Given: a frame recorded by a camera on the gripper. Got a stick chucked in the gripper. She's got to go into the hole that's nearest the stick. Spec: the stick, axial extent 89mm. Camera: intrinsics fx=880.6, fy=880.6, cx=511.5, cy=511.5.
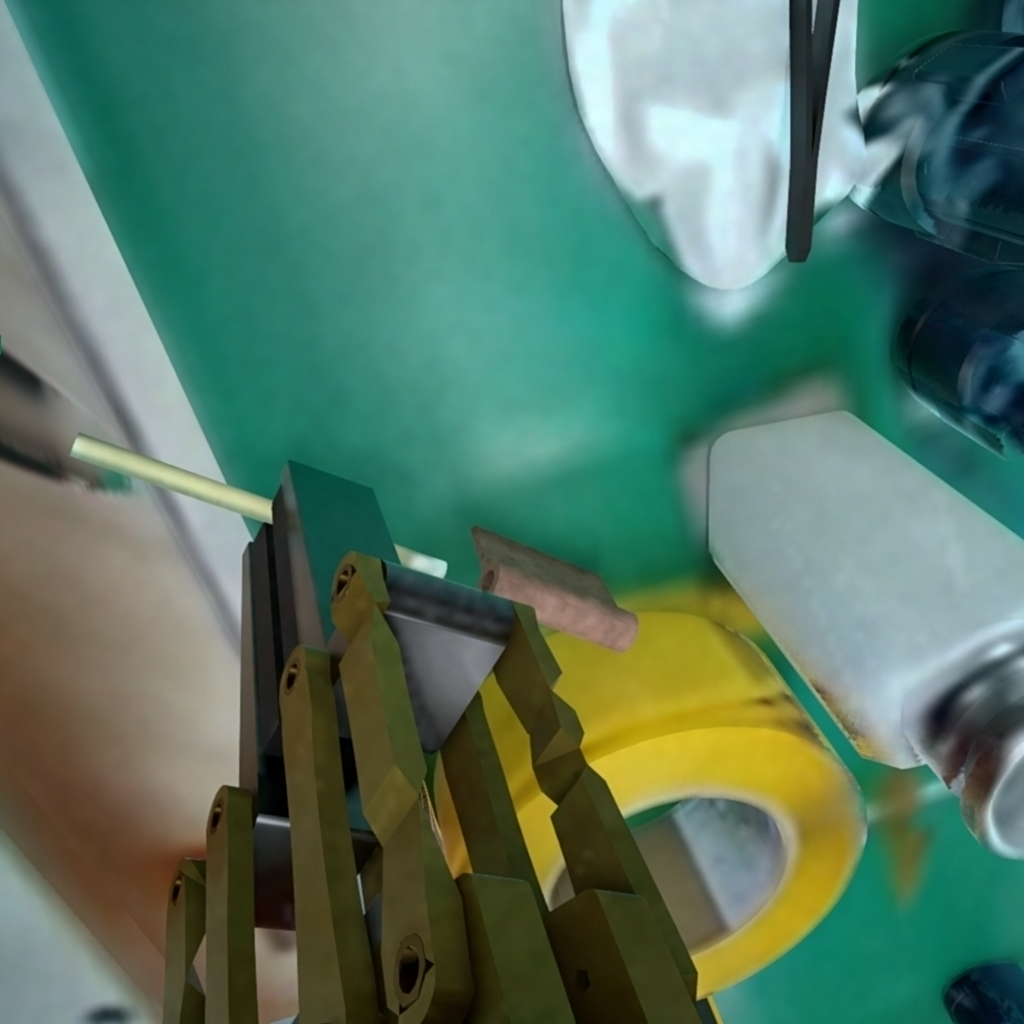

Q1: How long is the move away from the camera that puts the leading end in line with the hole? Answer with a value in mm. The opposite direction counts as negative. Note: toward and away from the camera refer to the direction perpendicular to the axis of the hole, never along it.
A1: 2.7
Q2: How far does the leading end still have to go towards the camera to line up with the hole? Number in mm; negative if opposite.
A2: -2.7
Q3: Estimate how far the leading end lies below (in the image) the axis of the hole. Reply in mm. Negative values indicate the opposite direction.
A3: 1.9
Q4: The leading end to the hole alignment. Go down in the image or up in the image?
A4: Up
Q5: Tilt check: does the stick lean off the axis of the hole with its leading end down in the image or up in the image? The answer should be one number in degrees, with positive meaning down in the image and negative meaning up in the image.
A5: -1.0
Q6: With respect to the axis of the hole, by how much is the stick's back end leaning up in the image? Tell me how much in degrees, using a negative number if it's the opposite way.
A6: -1.0
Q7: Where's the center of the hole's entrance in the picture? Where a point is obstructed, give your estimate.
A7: (488, 580)
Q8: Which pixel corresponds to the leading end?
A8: (442, 571)
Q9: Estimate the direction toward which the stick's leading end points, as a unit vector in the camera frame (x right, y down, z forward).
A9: [0.85, 0.33, 0.41]
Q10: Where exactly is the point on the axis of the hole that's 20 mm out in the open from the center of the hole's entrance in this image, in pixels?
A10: (420, 555)
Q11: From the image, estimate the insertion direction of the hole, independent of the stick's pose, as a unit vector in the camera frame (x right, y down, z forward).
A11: [0.84, 0.35, 0.41]
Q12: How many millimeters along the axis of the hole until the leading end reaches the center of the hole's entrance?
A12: 14.1 mm
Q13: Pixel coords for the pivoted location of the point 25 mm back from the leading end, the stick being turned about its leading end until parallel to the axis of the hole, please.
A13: (351, 538)
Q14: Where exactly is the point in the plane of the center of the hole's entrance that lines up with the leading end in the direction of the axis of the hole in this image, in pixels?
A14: (489, 589)
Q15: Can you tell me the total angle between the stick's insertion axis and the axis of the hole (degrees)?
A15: 1.0
